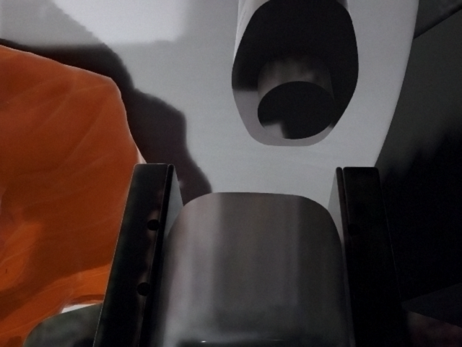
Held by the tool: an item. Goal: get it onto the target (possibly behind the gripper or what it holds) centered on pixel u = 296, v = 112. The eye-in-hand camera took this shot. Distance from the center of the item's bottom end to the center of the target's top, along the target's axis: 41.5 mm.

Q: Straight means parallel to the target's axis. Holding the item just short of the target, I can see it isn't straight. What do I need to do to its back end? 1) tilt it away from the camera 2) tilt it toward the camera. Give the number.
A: 2

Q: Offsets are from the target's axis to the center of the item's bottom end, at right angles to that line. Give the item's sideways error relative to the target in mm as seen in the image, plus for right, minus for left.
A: -9.5 mm

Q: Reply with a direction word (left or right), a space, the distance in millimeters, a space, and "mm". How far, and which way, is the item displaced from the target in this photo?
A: left 9.5 mm

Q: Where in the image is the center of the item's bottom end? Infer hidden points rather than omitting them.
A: (252, 266)

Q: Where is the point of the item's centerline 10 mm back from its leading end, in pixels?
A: (251, 321)

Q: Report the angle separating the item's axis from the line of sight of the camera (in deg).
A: 63°

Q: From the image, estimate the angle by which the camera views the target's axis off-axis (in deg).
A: 41°

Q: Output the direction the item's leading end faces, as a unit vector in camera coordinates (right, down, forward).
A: [0.04, -0.79, 0.61]

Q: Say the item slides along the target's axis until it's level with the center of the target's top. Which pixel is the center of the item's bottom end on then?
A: (255, 113)

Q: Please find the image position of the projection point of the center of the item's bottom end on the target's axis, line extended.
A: (306, 266)

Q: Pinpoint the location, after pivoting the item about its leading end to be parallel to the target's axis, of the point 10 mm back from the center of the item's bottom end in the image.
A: (251, 319)
